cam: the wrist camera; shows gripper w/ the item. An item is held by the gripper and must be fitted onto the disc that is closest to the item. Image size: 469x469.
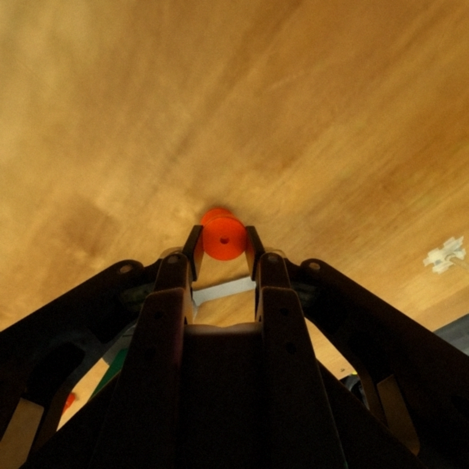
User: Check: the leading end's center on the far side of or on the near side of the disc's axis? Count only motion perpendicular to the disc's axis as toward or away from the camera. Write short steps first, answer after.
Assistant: Leading end at [224, 235], disc at [218, 226]
Gap along the axis ≈ 26.2 mm
Pushed straight on, it lands at [225, 225]
Its miss has a component of 1.7 px to the near side
Scale that way ≈ 0.96 px/mm
Offset = 1.7 / 0.96 = 1.8 mm
So: Near side
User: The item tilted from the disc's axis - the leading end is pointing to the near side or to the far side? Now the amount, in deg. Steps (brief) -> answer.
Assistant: Leading end at [224, 235]
10 mm back along its center line: [224, 240]
If it were straight, that would be at [224, 240]
The difference has a component of 0.0 px to the far side
At about 1.22 px/mm, that's 0.0 / 1.22 = 0.0 mm
Its rear end leans asin(0.0 / 10) = 0° that way
So: 0°
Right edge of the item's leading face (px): [246, 237]
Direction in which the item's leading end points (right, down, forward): [-0.06, -0.36, 0.93]
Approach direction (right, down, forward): [-0.05, -0.36, 0.93]
